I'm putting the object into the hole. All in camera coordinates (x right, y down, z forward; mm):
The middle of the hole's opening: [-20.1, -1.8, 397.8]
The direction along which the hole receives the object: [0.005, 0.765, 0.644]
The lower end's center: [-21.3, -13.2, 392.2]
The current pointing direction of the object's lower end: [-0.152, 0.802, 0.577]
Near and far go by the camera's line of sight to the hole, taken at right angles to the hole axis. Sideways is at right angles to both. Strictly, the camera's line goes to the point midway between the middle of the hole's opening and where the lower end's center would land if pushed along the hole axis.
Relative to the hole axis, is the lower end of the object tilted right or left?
Left
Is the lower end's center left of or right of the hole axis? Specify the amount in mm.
Left, 0.9 mm
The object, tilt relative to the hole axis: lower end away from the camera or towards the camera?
Towards
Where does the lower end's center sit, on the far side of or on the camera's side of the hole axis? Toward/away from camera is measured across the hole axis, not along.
Far side
